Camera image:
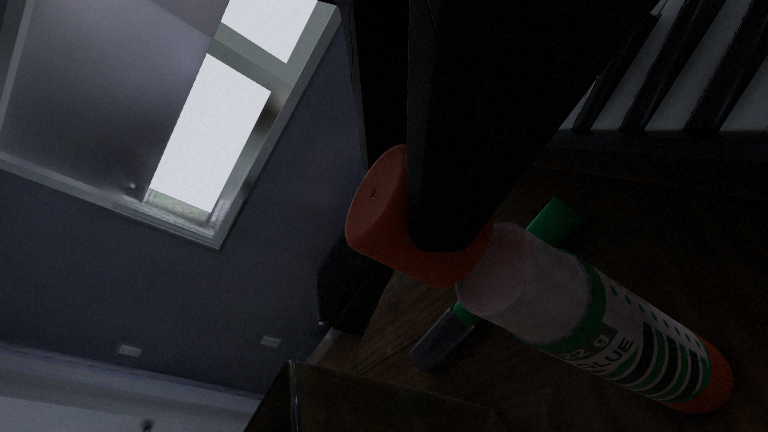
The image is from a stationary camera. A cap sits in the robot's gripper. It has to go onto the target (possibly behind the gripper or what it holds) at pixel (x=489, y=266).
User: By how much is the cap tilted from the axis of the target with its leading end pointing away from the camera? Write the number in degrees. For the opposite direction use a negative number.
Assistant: 0
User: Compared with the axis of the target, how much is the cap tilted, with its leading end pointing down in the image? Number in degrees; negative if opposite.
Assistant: 0
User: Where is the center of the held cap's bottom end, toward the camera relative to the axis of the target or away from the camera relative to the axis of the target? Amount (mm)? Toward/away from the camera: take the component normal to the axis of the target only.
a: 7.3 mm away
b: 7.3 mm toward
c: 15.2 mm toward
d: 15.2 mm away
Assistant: a
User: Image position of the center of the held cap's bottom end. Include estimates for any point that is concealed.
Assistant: (452, 236)
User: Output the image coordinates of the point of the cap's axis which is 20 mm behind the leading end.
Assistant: (385, 200)
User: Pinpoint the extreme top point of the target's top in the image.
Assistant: (514, 223)
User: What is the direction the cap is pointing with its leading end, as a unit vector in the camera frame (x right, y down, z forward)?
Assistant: [0.82, 0.43, 0.39]
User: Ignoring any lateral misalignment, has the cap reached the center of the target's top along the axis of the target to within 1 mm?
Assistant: No
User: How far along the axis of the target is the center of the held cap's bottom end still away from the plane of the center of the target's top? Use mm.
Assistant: 7.9 mm
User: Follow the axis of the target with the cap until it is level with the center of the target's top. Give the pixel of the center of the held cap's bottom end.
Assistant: (475, 249)
